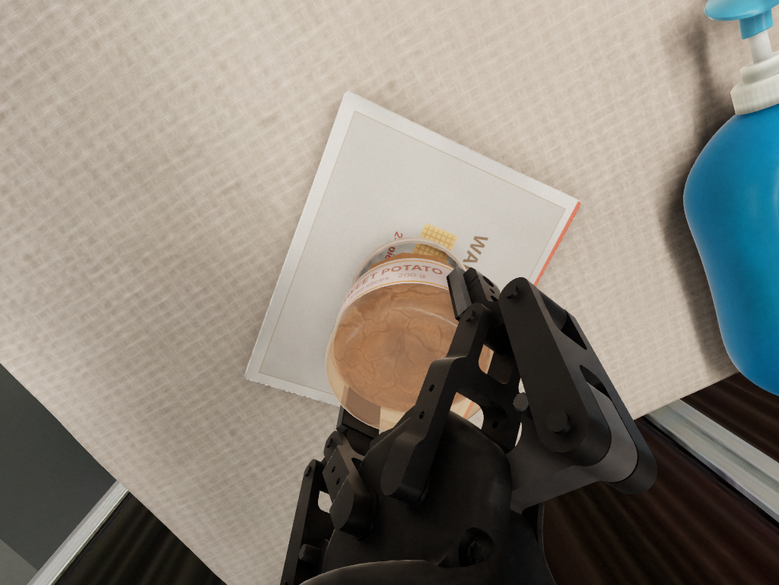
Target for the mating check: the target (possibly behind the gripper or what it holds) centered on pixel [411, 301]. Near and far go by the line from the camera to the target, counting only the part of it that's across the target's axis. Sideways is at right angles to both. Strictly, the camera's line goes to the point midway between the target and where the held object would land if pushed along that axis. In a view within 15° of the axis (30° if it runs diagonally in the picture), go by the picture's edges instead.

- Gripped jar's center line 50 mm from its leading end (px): [409, 362]
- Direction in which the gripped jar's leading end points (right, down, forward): [0.09, -0.50, 0.86]
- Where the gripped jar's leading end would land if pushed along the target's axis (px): [410, 301]
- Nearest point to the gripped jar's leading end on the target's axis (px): [414, 308]
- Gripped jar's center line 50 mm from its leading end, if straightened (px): [424, 341]
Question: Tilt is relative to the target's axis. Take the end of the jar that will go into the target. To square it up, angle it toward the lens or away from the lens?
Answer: Away from the lens
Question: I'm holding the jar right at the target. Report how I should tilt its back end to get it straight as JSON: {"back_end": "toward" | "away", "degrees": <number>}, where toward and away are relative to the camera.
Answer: {"back_end": "toward", "degrees": 10}
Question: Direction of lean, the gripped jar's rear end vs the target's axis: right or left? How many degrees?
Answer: Left, 12°
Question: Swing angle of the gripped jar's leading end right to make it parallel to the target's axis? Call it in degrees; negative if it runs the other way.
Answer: -12
